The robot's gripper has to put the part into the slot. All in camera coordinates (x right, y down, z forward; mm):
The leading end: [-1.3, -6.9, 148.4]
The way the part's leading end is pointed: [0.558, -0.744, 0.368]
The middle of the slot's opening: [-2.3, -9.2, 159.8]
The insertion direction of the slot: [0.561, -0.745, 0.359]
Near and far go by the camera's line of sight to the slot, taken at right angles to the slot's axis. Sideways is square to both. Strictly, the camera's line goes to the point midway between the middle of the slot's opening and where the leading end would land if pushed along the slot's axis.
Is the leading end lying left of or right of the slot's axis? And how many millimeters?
right, 1.8 mm
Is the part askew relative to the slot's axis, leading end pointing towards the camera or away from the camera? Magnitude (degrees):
away, 1°
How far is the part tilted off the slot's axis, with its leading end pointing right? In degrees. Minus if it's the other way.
0
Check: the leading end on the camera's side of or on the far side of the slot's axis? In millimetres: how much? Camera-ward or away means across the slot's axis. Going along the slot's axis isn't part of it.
camera's side, 10.3 mm
